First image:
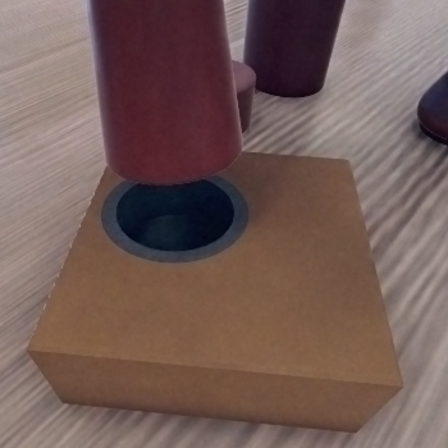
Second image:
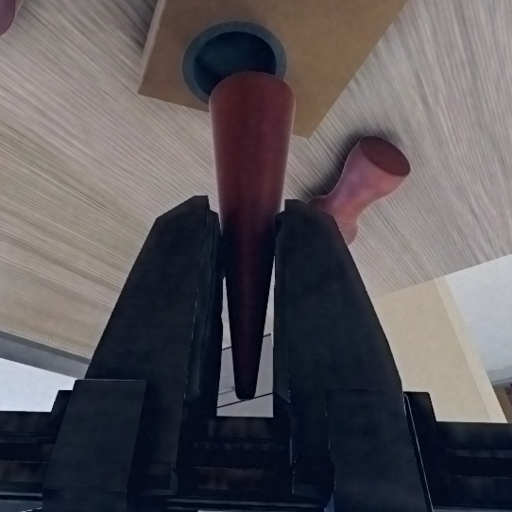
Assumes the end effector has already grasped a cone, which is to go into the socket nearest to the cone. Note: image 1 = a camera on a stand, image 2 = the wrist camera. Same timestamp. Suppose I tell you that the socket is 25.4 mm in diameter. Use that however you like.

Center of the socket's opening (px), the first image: [175, 209]
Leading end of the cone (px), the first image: [174, 149]
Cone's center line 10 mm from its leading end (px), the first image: [166, 87]
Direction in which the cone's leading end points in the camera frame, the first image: [0.07, 0.66, 0.75]
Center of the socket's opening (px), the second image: [234, 69]
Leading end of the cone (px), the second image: [252, 104]
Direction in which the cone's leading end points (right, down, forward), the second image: [0.03, -0.79, 0.61]
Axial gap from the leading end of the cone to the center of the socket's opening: 16.2 mm
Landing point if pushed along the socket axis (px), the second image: [247, 70]
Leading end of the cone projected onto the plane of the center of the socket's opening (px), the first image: [177, 221]

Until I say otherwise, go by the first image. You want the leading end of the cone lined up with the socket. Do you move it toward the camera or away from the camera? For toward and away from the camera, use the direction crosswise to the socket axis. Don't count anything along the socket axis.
Away

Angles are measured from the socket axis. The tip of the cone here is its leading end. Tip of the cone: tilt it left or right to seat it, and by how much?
Left by 5°

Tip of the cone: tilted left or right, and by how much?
Right by 5°

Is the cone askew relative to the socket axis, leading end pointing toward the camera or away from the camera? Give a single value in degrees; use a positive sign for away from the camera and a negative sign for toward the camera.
-5

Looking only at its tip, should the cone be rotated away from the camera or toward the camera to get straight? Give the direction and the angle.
Away from the camera, 5°

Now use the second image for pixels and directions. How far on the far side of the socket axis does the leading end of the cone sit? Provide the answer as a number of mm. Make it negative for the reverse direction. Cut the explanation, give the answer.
1.1
